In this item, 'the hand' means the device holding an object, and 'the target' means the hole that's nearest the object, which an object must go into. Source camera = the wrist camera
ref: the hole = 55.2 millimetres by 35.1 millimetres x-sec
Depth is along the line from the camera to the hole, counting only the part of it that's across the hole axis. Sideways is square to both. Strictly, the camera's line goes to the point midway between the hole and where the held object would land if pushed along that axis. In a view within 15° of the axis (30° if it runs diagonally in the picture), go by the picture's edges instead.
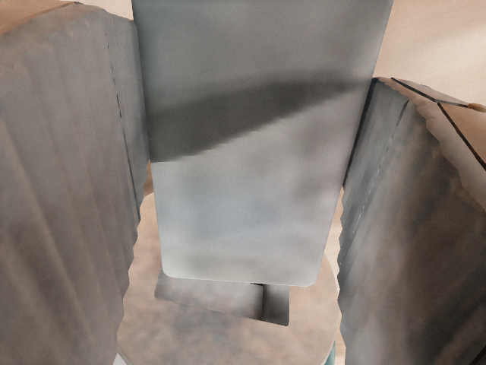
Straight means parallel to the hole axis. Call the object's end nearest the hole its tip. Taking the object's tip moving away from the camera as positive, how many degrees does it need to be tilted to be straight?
5°
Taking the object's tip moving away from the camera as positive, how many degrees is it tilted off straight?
-5°
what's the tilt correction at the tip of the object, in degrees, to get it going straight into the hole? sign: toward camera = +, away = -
-5°
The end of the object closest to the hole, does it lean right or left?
It leans right.
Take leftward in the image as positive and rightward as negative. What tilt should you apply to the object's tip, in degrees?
17°
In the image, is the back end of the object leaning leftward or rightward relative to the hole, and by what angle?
Leftward, 17°
